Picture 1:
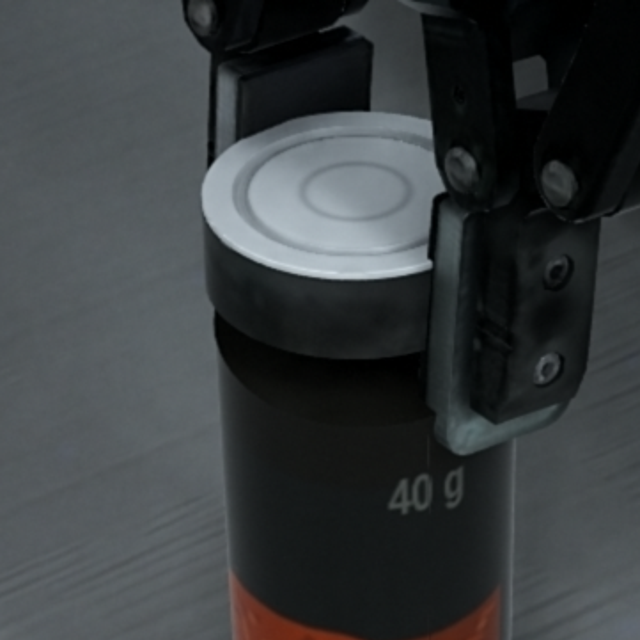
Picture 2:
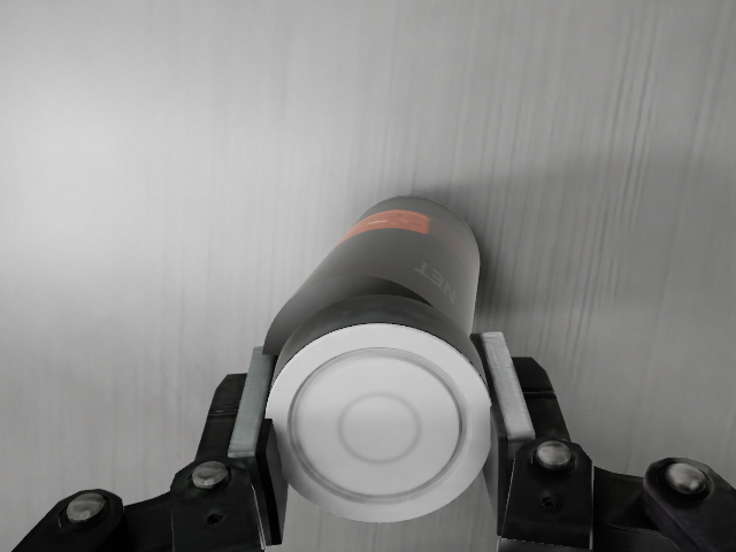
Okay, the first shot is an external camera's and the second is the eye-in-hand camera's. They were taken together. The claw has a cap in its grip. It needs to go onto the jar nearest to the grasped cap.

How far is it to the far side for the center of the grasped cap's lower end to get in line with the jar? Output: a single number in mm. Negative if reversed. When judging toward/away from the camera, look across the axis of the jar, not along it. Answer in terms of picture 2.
0

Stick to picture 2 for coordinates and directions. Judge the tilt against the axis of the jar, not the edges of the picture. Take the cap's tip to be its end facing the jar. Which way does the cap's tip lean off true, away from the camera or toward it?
Toward

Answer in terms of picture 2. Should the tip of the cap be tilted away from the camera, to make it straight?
Yes
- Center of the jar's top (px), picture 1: (365, 316)
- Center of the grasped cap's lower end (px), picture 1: (357, 273)
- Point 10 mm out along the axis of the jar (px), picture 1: (364, 261)
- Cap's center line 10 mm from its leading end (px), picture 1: (356, 209)
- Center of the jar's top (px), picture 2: (361, 375)
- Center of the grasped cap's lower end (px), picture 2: (379, 392)
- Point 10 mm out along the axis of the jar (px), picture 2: (352, 396)
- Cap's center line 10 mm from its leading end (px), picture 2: (379, 420)
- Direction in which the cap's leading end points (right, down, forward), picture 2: [0.01, -0.38, 0.93]
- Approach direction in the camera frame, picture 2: [0.16, -0.27, 0.95]
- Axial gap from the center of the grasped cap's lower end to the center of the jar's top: 4 mm
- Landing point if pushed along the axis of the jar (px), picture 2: (382, 384)
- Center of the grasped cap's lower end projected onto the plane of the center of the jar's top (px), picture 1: (357, 294)
